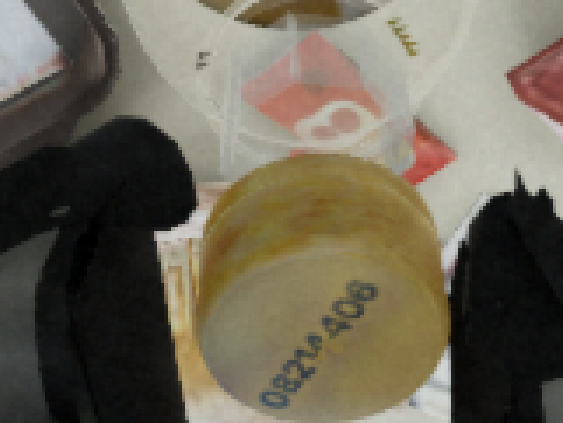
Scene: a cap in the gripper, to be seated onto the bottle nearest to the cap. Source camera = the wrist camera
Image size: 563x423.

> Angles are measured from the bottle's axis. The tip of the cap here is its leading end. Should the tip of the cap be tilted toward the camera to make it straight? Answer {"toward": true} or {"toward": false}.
{"toward": true}
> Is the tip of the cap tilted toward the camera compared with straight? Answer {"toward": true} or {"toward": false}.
{"toward": false}
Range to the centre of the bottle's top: 12.7 cm
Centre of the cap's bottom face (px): (319, 248)
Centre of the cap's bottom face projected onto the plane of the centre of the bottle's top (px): (318, 227)
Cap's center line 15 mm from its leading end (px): (323, 332)
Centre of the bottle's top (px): (317, 153)
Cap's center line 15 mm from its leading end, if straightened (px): (323, 338)
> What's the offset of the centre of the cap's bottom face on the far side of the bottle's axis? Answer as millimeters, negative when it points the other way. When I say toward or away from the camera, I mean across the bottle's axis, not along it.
12
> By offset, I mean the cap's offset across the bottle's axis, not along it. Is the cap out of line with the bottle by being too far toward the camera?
No
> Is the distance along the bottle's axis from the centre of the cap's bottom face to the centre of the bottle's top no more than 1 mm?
No
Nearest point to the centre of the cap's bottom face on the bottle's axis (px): (318, 174)
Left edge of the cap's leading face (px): (201, 254)
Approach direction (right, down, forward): [0.02, -0.60, 0.80]
